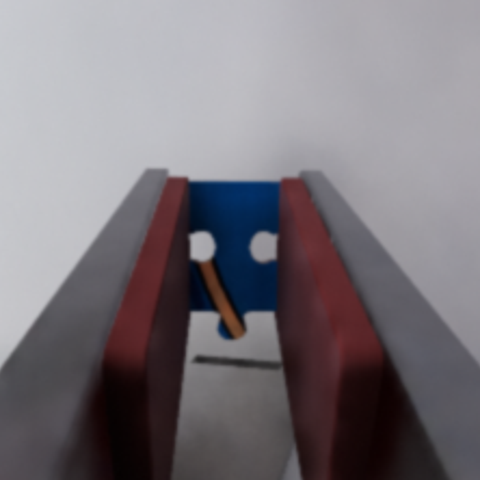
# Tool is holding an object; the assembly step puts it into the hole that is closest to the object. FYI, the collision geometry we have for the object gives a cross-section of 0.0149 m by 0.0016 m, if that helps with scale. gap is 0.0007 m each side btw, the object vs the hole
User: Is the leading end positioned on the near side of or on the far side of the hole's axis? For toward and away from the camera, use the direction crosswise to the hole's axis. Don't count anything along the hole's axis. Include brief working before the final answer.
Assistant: Leading end at (231, 338), hole at (236, 362)
Gap along the axis ≈ 7.3 mm
Pushed straight in, it lands at (234, 381)
Its miss has a component of 18.7 px to the near side
Scale that way ≈ 2.78 px/mm
Offset = 18.7 / 2.78 = 6.7 mm
So: Near side

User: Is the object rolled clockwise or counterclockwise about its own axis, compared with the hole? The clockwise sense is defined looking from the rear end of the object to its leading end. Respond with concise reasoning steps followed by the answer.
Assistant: Across its leading end, its midline runs from (217, 338) to (245, 338)
Matched to the hole, that would run from (218, 336) to (245, 339)
So it's rolled about 21° counterclockwise
So: Counterclockwise

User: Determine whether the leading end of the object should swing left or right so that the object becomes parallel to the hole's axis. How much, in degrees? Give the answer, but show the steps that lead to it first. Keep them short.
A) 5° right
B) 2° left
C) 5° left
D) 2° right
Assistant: Leading end at (231, 338)
20 mm back along its center line: (232, 212)
If it were straight, that would be at (222, 213)
The difference has a component of 10.3 px right
At about 6.56 px/mm, that's 10.3 / 6.56 = 1.6 mm
Its rear end leans asin(1.6 / 20) = 5° that way, so its leading end points left
So: A

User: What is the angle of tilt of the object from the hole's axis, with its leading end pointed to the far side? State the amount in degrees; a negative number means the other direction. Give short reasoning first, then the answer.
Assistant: If it were straight, the object would be seen about 68° from end-on
It's seen about 68° from end-on
Its rear end leans 68 - 68 = 0°
So: 0
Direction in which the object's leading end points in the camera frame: [-0.01, 0.99, 0.12]
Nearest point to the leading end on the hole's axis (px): (233, 322)
